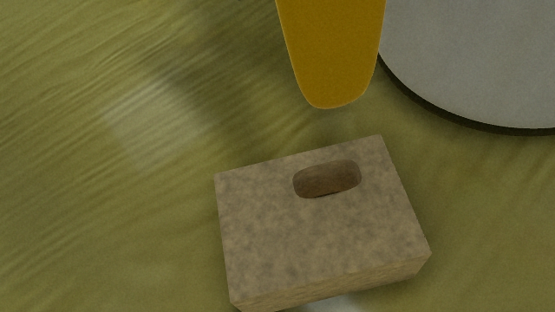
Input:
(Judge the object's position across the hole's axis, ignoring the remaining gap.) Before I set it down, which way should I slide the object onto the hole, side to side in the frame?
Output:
Left
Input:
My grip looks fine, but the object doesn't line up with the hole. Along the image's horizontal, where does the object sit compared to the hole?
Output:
To the right of it.
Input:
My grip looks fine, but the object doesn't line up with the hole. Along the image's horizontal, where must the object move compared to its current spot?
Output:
To the left of it.
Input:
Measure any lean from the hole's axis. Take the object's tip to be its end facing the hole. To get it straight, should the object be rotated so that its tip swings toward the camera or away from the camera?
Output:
Away from the camera
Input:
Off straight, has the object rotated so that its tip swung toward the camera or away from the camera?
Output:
Toward the camera
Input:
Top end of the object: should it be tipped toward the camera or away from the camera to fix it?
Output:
toward
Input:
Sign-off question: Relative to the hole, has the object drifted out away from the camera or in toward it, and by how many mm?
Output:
Out away from the camera, 5.8 mm
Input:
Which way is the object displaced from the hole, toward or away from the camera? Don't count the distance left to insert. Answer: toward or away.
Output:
away
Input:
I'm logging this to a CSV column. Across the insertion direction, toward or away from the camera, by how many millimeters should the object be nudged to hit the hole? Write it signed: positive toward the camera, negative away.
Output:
5.8
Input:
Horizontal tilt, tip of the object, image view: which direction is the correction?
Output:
Left
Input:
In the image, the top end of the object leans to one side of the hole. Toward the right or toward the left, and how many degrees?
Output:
Toward the left, 2°
